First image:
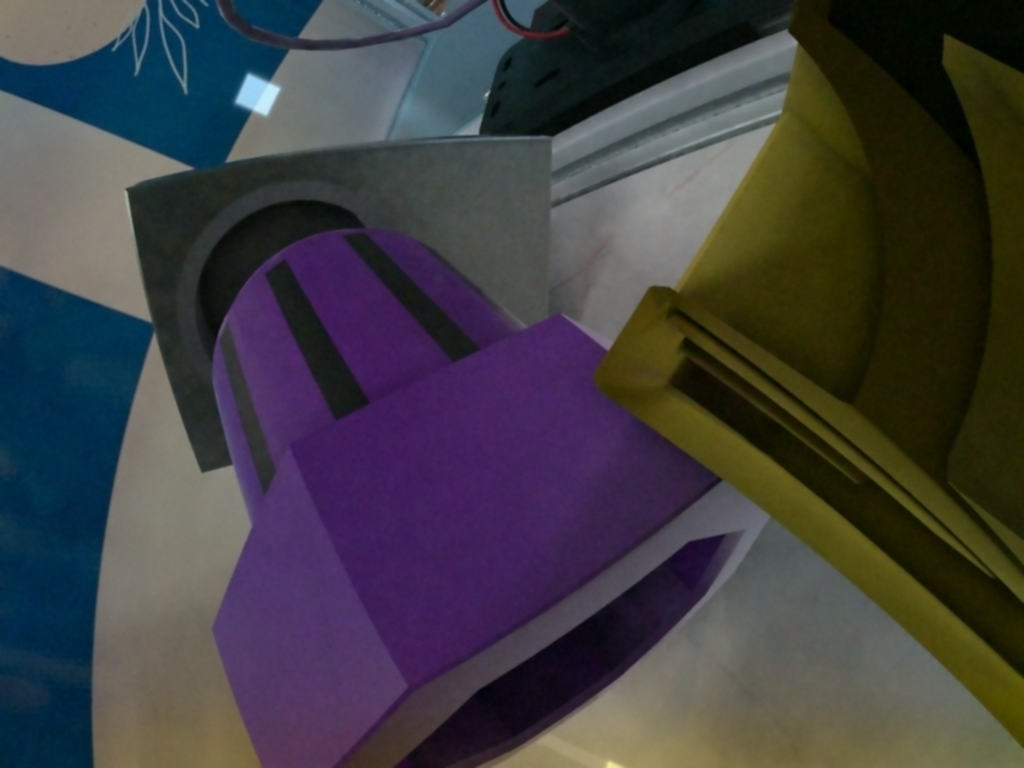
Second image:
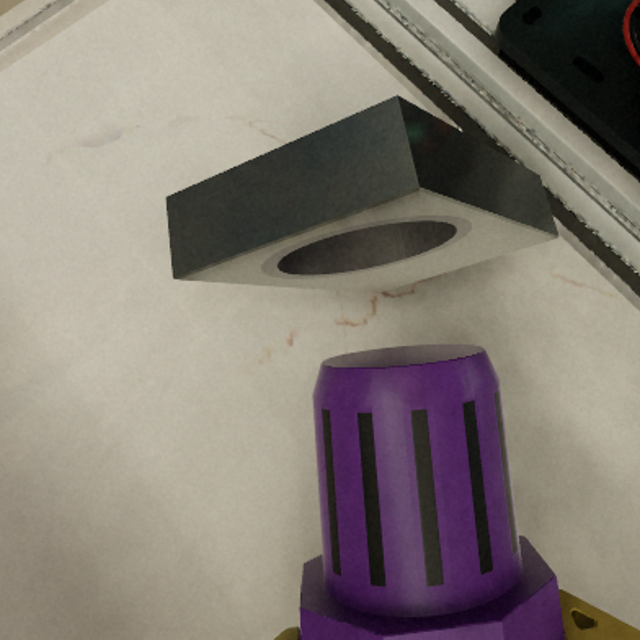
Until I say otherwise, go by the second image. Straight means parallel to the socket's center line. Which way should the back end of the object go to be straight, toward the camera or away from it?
Toward the camera, by 10°.

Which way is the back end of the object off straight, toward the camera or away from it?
Away from the camera, by 10°.

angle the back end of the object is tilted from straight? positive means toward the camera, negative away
-10°

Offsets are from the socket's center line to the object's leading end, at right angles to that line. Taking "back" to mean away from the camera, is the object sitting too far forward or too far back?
too far back

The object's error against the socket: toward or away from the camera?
Away

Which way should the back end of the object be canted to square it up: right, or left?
It should be canted right.

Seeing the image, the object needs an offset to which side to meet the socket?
The left

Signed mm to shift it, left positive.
3.7 mm

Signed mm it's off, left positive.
-3.7 mm
